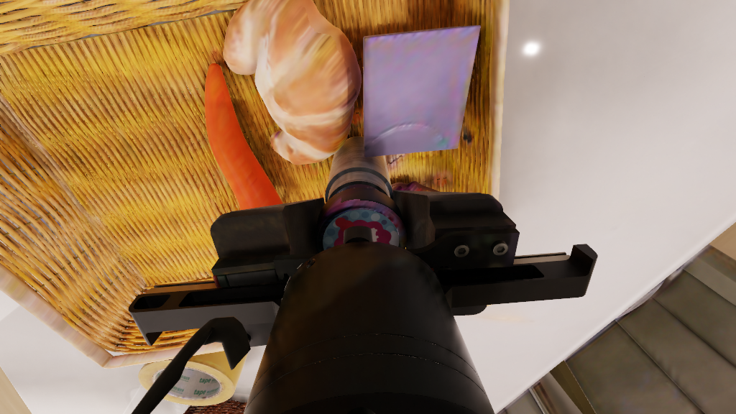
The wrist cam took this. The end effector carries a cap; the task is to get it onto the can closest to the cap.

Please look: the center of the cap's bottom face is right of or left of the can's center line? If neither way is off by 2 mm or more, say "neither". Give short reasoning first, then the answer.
Leading end at (360, 226), can at (359, 210)
Gap along the axis ≈ 12.3 mm
Pushed straight on, it lands at (360, 214)
Its miss has a component of 1.2 px right
Scale that way ≈ 1.63 px/mm
Offset = 1.2 / 1.63 = 0.7 mm
So: neither
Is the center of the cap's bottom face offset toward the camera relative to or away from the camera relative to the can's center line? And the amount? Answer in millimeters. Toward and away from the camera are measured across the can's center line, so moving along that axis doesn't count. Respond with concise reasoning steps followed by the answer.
Leading end at (360, 226), can at (359, 210)
Gap along the axis ≈ 12.3 mm
Pushed straight on, it lands at (360, 214)
Its miss has a component of 4.3 px away from the camera
Scale that way ≈ 1.36 px/mm
Offset = 4.3 / 1.36 = 3.2 mm
So: 3.2 mm away
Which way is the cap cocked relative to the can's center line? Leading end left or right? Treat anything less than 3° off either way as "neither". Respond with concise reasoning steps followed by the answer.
Leading end at (360, 226)
10 mm back along its center line: (360, 235)
If it were straight, that would be at (360, 237)
The difference has a component of 0.4 px right
At about 1.83 px/mm, that's 0.4 / 1.83 = 0.2 mm
Its tail end leans asin(0.2 / 10) = 1° that way, so its leading end points left
So: neither
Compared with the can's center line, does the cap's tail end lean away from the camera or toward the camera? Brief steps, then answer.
If it were straight, the cap would be seen about 36° from end-on
It's seen about 31° from end-on
Its tail end leans 36 - 31 = 5° toward the camera, so its leading end points away from the camera
So: Toward
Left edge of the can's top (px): (326, 210)
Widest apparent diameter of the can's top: 66 px
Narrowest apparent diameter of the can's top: 55 px
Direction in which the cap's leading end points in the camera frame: [-0.05, -0.45, 0.89]
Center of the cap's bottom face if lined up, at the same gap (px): (359, 222)
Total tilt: 6°
